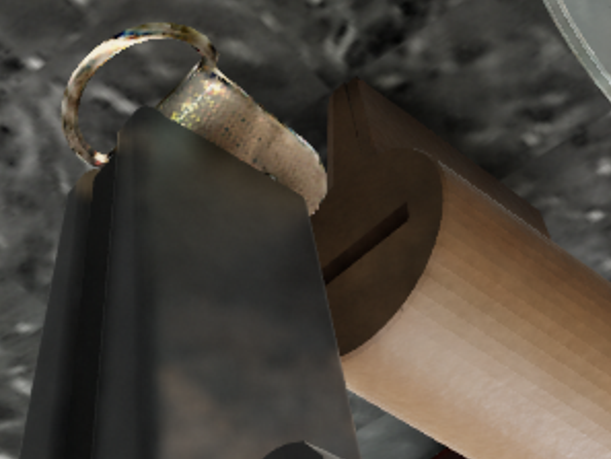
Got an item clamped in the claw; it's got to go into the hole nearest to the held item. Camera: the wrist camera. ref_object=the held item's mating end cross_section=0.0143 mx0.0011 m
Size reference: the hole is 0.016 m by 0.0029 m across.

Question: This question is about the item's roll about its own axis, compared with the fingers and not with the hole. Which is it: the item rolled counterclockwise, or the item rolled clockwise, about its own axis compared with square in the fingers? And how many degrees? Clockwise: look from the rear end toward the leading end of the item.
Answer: counterclockwise, 6°
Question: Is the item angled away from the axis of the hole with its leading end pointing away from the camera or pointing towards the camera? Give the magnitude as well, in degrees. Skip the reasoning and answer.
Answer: towards, 1°
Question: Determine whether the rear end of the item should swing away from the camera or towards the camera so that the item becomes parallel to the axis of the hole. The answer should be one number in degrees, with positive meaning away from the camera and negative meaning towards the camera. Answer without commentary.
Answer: -1
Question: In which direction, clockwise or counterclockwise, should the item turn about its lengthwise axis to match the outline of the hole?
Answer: clockwise
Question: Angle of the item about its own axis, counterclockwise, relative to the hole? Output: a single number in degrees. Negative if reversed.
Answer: 12
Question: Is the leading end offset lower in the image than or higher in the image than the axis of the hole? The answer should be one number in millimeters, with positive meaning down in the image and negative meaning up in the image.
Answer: 0.6
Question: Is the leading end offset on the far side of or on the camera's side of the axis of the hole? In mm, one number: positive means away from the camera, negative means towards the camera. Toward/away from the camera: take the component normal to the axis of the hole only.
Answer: -0.2
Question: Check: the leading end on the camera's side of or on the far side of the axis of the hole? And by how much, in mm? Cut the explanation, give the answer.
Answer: camera's side, 0.2 mm
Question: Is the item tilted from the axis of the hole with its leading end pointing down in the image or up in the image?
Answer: down
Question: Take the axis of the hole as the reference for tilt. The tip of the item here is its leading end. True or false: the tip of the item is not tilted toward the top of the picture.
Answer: True
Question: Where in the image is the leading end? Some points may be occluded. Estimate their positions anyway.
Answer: [301, 222]
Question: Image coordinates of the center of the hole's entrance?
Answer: [356, 251]
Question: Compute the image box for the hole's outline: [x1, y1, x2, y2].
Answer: [306, 201, 409, 300]
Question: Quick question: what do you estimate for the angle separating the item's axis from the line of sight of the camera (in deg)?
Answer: 62°
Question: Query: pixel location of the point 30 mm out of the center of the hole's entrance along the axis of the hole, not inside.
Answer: [141, 113]
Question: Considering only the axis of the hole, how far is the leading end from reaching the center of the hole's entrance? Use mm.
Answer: 7.8 mm
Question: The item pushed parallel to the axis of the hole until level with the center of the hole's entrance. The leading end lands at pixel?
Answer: [354, 256]
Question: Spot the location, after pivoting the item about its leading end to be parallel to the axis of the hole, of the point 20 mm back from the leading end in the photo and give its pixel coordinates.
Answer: [155, 129]
